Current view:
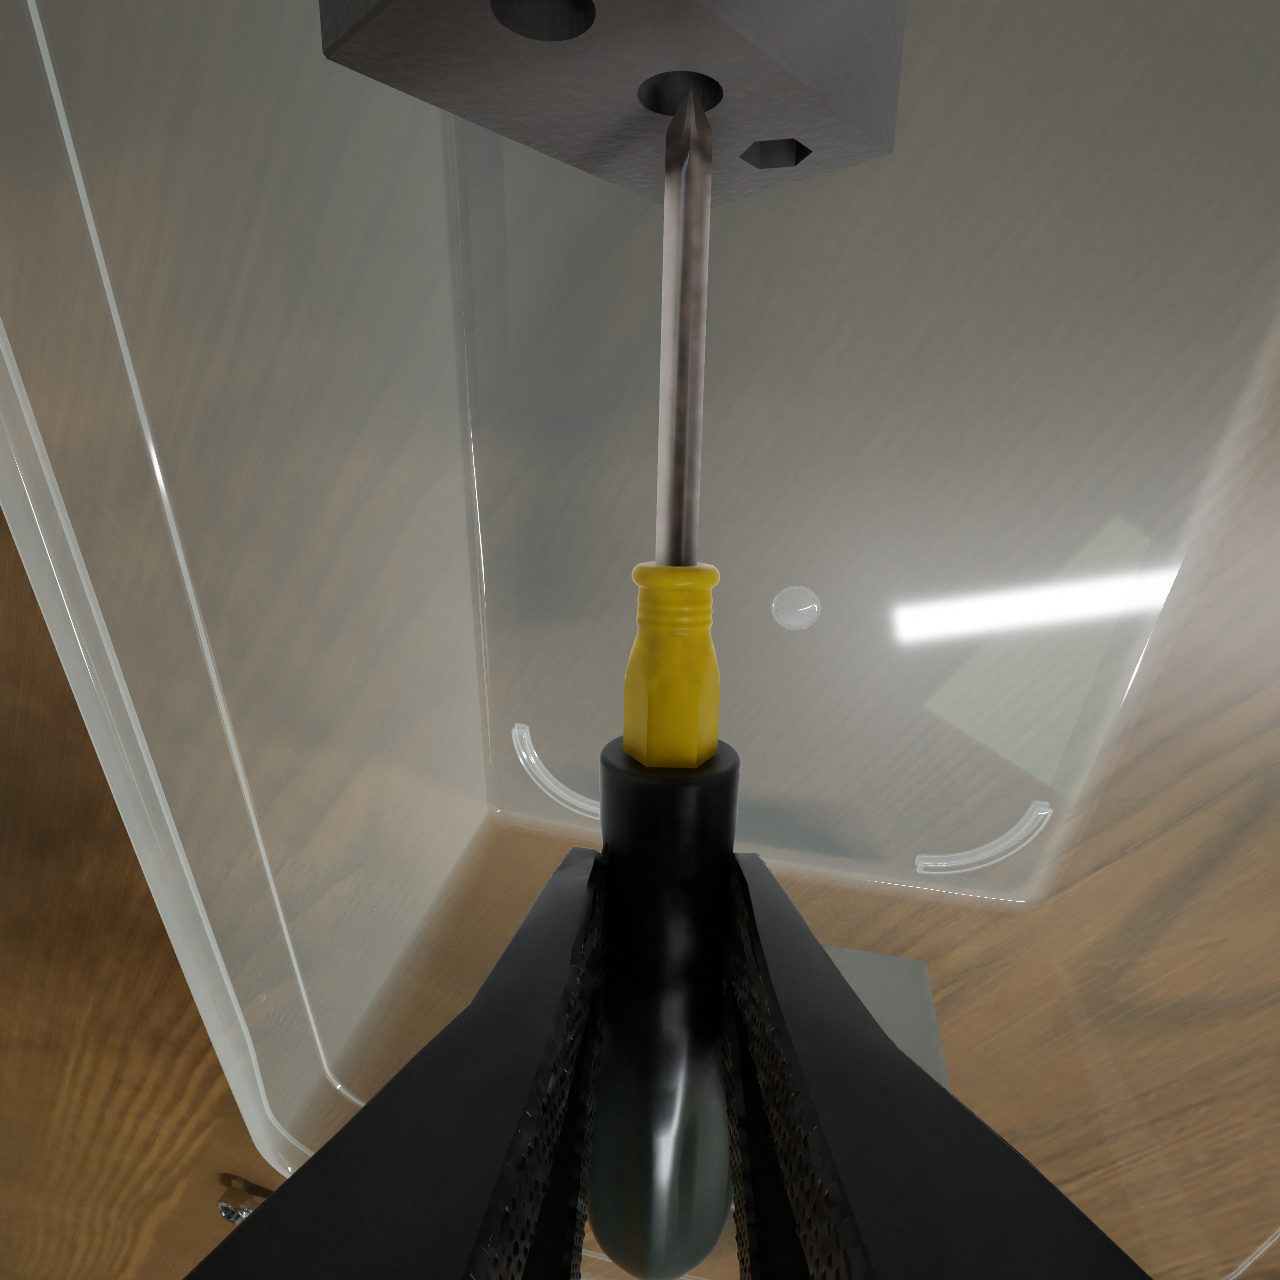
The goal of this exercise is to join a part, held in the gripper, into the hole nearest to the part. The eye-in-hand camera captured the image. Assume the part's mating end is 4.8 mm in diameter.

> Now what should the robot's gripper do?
Shift the part 3 mm to the far side. Then slide it straight in.
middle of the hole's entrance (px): (680, 95)
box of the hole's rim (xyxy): [637, 70, 723, 116]
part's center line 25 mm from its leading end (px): (683, 352)
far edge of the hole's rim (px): (679, 116)
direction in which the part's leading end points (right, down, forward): [0.02, -0.98, -0.21]
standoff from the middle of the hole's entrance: 1 mm
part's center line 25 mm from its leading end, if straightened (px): (682, 353)
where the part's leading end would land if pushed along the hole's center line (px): (691, 78)
